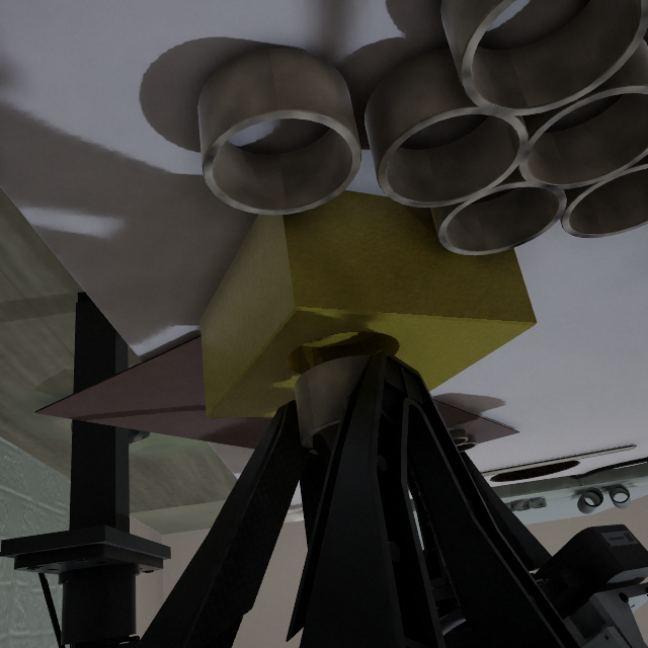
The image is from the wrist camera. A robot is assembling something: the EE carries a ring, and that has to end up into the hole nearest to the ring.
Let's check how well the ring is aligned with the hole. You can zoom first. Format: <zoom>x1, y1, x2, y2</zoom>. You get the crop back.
<zoom>230, 230, 470, 470</zoom>
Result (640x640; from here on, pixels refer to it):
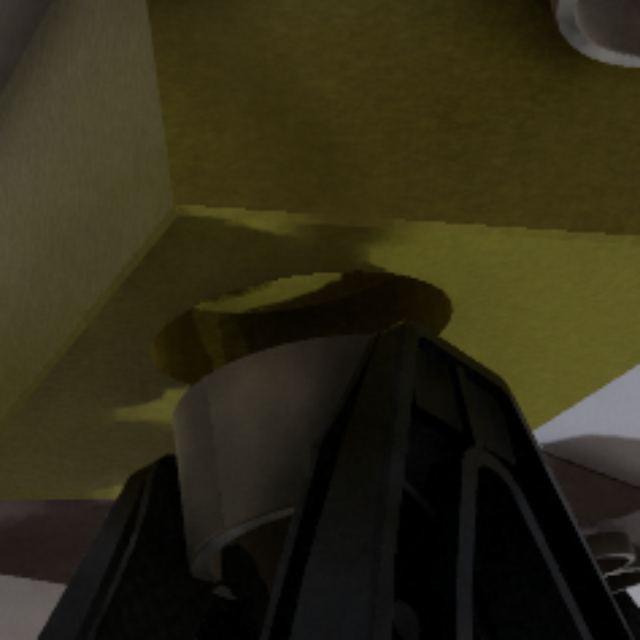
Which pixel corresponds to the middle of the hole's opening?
[301, 335]
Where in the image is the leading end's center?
[324, 404]
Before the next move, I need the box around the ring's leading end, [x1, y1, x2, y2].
[173, 333, 473, 464]
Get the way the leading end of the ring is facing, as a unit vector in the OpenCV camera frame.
[-0.12, -0.86, 0.49]
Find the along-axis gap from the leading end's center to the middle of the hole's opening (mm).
7
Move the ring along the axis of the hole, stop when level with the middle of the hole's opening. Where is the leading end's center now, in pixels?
[311, 332]
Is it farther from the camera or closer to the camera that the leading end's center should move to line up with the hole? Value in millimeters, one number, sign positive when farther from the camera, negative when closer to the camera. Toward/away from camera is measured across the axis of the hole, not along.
0
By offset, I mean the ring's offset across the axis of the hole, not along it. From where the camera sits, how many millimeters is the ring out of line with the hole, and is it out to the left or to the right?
1 mm, to the right
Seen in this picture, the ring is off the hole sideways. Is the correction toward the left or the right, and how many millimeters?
Toward the left, 1 mm
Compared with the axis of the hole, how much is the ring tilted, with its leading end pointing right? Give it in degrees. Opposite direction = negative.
0
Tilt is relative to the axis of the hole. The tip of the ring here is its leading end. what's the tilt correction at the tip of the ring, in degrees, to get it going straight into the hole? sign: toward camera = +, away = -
+5°
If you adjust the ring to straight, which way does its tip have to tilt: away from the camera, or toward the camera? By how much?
Toward the camera, 5 degrees
